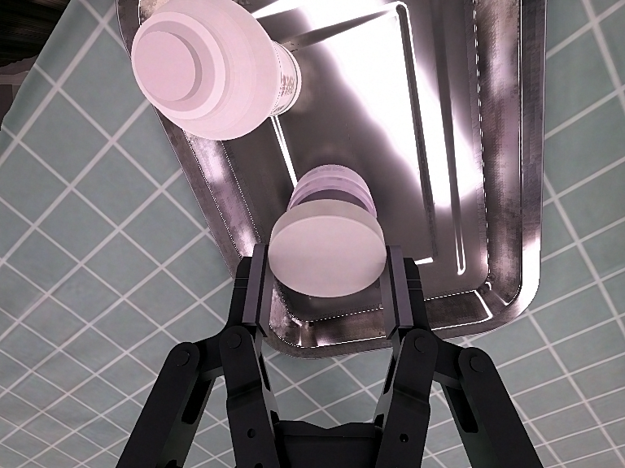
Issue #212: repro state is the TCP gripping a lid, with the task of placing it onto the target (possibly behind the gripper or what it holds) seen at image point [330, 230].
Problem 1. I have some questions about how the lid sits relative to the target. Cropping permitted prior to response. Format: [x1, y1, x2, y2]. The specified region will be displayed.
[210, 140, 430, 360]
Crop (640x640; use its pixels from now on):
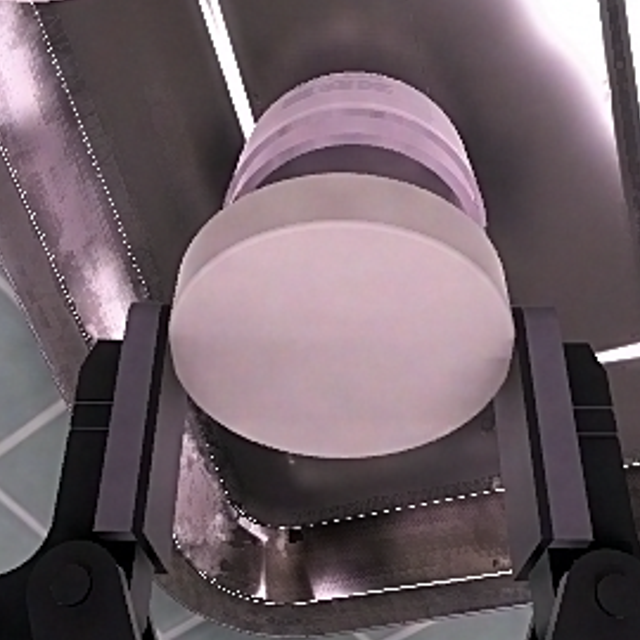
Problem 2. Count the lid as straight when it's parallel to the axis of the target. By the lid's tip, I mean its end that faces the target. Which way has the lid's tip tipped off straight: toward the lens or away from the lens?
Toward the lens, by 17°.
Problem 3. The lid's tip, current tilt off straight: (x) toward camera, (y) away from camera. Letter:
x
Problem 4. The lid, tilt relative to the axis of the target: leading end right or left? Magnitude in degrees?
left, 1 degree
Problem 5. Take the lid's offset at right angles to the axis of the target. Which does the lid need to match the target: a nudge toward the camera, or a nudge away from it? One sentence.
It needs a nudge toward the camera.
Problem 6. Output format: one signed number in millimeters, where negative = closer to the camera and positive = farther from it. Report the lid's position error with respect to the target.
4
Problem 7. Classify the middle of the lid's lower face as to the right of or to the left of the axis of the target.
left
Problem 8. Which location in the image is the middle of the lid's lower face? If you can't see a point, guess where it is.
[340, 304]
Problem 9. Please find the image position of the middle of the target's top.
[351, 262]
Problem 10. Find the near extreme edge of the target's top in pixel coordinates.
[355, 132]
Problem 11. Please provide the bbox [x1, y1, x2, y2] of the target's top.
[219, 133, 486, 375]
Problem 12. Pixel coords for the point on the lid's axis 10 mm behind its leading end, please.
[339, 349]
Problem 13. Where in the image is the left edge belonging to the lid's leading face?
[178, 302]
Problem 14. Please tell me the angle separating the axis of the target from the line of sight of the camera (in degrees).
25 degrees
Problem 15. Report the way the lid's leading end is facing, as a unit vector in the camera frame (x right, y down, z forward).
[0.04, -0.67, 0.74]
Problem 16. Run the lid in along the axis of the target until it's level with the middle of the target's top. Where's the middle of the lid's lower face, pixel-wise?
[340, 281]
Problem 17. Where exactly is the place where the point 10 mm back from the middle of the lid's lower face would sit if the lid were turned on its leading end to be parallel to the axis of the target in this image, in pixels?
[338, 334]
